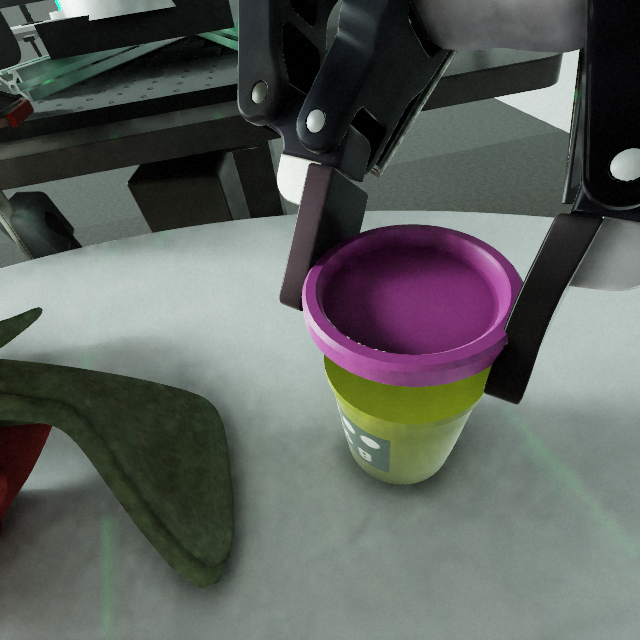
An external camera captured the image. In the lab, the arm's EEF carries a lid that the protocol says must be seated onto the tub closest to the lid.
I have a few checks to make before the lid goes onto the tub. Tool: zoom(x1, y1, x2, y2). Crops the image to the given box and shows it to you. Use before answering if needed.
zoom(250, 150, 560, 460)
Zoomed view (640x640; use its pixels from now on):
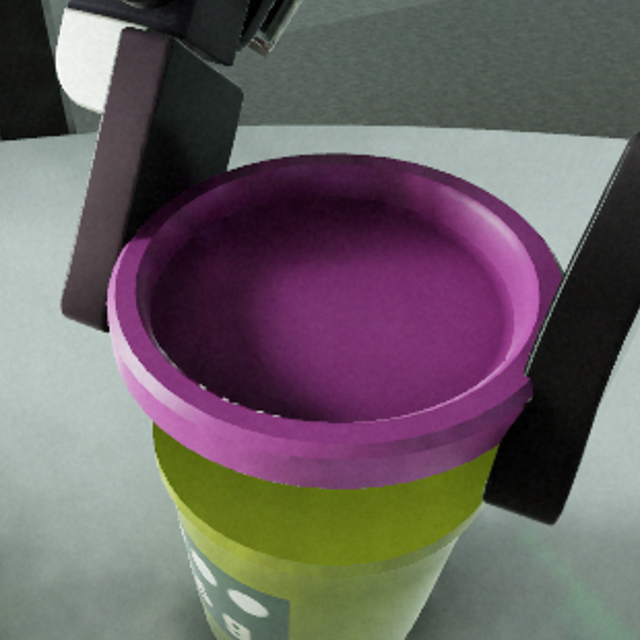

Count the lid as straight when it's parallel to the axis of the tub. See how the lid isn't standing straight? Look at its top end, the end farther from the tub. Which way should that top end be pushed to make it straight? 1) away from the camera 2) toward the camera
1

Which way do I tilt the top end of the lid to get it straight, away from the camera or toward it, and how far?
Away from the camera, 1.6 degrees

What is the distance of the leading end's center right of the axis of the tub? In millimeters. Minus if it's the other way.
0

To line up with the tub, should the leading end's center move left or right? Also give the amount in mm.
0 mm

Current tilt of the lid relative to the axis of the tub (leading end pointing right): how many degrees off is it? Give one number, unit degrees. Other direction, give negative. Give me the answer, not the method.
-1.0

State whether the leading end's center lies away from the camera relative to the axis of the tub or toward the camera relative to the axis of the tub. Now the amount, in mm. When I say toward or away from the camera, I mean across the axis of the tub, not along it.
2 mm toward

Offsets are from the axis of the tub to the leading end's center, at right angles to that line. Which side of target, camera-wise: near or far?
Near.

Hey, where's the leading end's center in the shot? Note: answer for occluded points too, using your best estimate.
(323, 312)

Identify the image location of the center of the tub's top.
(320, 413)

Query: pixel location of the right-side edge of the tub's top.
(505, 422)

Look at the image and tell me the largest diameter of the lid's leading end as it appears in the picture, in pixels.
444

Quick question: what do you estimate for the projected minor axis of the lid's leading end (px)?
302

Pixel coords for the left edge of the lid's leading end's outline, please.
(115, 306)

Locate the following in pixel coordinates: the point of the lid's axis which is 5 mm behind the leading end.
(325, 280)

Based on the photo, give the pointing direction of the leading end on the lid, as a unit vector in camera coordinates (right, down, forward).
[0.12, 0.70, 0.71]

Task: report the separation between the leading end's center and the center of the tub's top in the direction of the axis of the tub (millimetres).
20

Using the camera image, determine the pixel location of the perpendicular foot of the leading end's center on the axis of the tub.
(324, 300)

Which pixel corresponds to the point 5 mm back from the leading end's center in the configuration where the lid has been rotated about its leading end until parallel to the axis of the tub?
(324, 279)

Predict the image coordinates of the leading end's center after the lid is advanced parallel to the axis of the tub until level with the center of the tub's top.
(319, 426)
